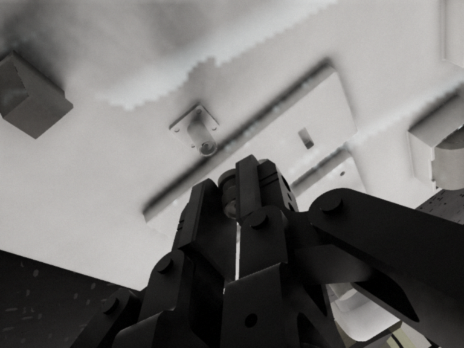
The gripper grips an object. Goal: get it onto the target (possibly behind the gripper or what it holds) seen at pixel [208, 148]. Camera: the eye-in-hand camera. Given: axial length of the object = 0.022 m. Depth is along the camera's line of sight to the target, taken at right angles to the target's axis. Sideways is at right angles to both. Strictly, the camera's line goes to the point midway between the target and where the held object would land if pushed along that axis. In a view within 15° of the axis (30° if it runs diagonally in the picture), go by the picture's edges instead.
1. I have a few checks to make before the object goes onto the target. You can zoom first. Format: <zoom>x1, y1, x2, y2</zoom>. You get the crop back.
<zoom>180, 120, 280, 220</zoom>
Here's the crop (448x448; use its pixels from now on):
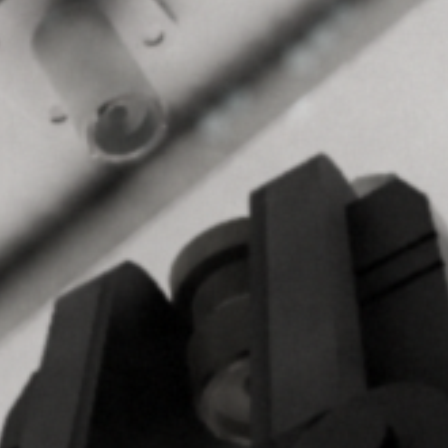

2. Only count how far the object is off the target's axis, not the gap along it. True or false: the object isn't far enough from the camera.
False

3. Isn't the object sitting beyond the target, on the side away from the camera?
Yes

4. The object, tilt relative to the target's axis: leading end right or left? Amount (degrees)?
15.3° right

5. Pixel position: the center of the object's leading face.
(249, 270)

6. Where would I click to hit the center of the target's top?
(125, 127)

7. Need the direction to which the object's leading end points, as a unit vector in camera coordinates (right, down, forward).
[-0.14, -0.71, 0.69]

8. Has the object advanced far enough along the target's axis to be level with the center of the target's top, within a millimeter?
No

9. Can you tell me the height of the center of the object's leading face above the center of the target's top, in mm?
13.2

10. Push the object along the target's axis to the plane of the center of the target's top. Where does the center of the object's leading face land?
(193, 183)

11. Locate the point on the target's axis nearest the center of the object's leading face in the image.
(180, 216)
